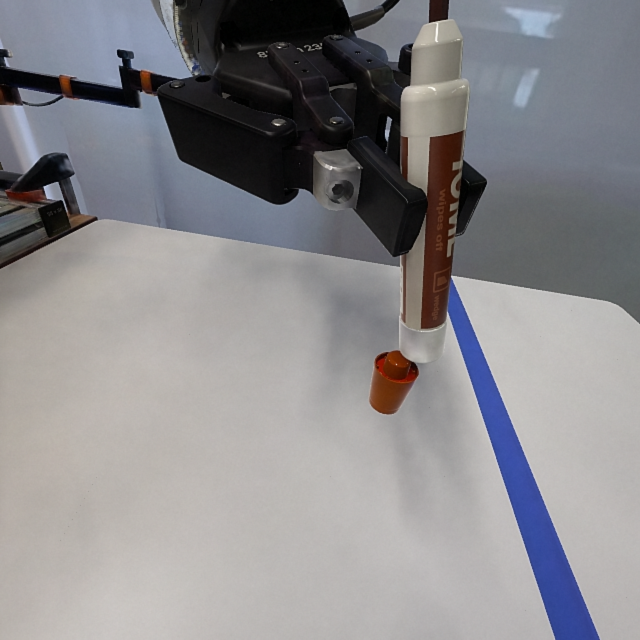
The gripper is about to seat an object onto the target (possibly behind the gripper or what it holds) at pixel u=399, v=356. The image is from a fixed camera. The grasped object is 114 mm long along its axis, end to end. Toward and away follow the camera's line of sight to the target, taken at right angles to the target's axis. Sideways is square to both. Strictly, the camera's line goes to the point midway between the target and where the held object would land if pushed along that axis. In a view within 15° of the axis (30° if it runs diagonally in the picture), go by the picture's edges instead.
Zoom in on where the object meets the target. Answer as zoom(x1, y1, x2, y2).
zoom(350, 250, 490, 390)
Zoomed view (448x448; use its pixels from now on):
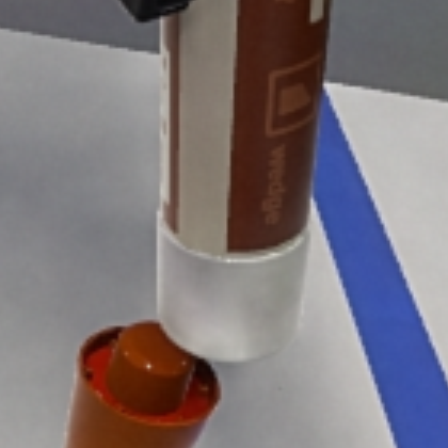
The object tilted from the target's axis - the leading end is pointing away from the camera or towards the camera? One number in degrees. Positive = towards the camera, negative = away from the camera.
-7
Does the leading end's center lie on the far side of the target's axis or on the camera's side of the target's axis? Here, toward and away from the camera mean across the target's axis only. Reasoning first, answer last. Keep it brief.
Leading end at (228, 315), target at (159, 342)
Gap along the axis ≈ 2.7 mm
Pushed straight on, it lands at (222, 331)
Its miss has a component of 31.9 px away from the camera
Scale that way ≈ 4.67 px/mm
Offset = 31.9 / 4.67 = 6.8 mm
Answer: far side
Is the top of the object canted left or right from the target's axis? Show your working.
Leading end at (228, 315)
30 mm back along its center line: (238, 119)
If it were straight, that would be at (305, 117)
The difference has a component of 62.0 px left
At about 9.1 px/mm, that's 62.0 / 9.1 = 6.8 mm
Its top leans asin(6.8 / 30) = 13° that way, so its leading end points right
Answer: left
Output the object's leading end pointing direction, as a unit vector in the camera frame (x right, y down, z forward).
[0.14, 0.80, 0.59]
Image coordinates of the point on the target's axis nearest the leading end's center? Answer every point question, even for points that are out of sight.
(165, 326)
